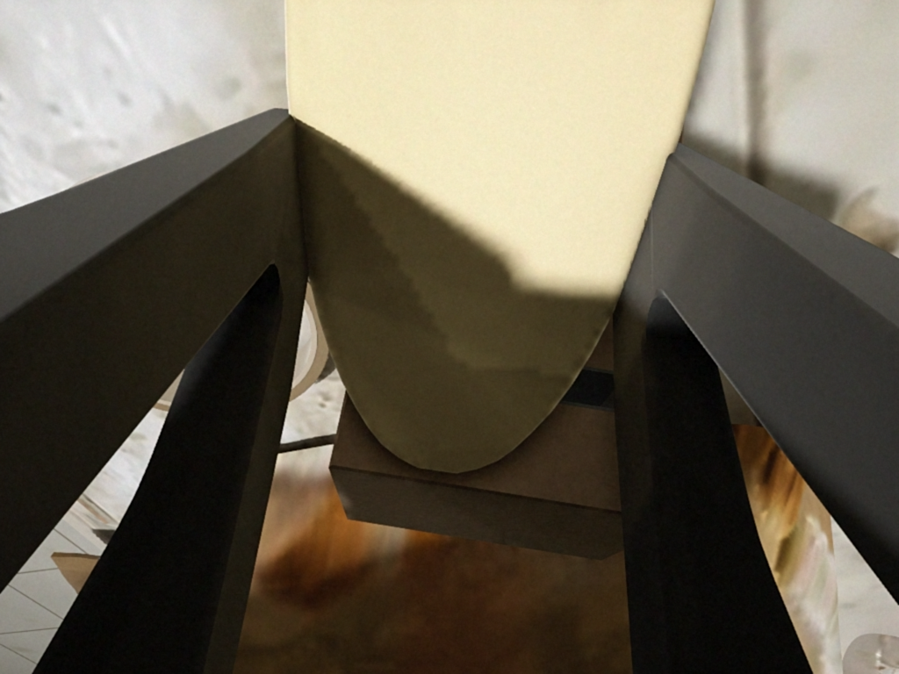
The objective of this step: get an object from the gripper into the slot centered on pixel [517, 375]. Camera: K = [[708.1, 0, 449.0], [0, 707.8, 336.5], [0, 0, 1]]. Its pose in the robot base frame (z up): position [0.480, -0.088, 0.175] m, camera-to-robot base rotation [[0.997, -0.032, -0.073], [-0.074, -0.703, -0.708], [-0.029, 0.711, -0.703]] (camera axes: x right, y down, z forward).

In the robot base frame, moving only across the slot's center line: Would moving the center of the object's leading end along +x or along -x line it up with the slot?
+x
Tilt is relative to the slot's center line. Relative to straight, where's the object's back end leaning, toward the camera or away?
It's leaning away from the camera.
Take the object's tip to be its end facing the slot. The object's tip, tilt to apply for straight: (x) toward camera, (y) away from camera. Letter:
y
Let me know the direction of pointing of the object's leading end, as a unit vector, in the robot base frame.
[-0.16, -0.99, 0.01]
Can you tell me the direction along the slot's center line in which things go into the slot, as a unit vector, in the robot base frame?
[-0.15, -0.93, -0.35]
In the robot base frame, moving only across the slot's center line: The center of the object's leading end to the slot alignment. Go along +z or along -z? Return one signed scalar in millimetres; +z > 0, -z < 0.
-13
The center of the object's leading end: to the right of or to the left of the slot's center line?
left
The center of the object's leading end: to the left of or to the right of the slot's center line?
left
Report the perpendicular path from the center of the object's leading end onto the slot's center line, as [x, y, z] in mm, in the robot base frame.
[11.4, 3.2, -13.4]
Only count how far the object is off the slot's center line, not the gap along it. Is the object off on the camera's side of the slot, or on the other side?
the camera's side
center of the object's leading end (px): [438, 462]
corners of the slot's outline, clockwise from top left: [418, 342], [620, 375], [618, 409], [412, 376]
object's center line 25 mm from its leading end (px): [455, 327]
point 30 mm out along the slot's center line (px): [561, 275]
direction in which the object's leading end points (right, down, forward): [-0.08, 0.71, 0.70]
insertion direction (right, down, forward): [-0.07, 0.41, 0.91]
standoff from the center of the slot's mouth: 3 mm
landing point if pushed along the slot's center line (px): [437, 467]
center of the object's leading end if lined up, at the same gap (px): [520, 369]
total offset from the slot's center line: 18 mm
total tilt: 21.0°
